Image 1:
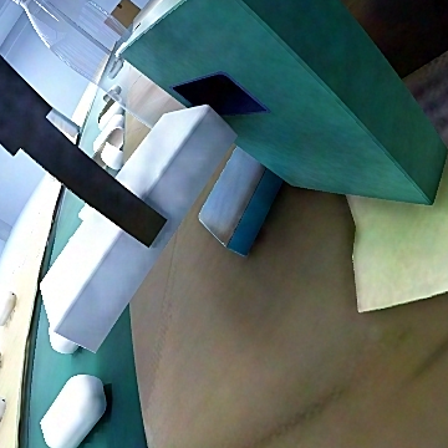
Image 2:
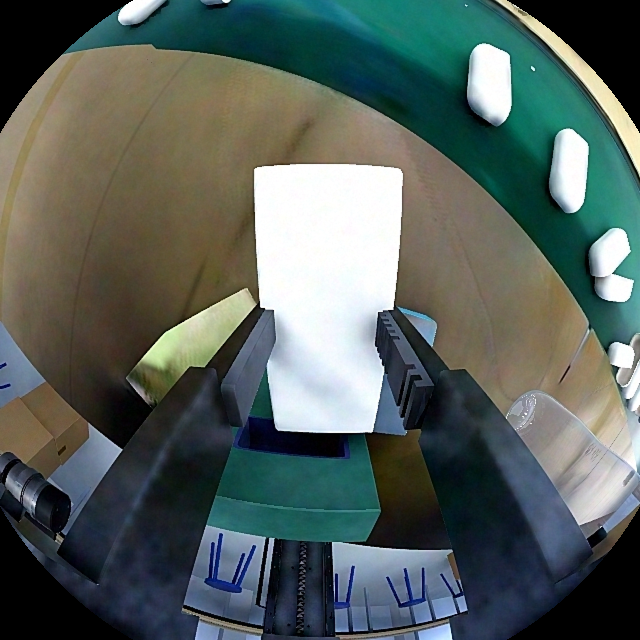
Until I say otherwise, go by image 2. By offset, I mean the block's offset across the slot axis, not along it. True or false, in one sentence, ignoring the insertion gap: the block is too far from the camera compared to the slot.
True, it is too far from the camera.
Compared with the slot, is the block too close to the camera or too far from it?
Too far
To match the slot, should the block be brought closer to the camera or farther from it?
Closer
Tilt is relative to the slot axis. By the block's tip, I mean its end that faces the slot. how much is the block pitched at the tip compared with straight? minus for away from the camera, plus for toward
-7.2°
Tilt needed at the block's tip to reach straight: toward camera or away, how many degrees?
Toward, 7.2°
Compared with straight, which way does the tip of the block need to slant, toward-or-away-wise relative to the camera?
Toward the camera
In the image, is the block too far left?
No
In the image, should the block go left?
Yes
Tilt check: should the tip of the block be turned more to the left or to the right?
left
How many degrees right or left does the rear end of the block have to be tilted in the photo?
4.7° right.
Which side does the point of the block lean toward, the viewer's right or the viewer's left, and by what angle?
The viewer's right, 4.7°
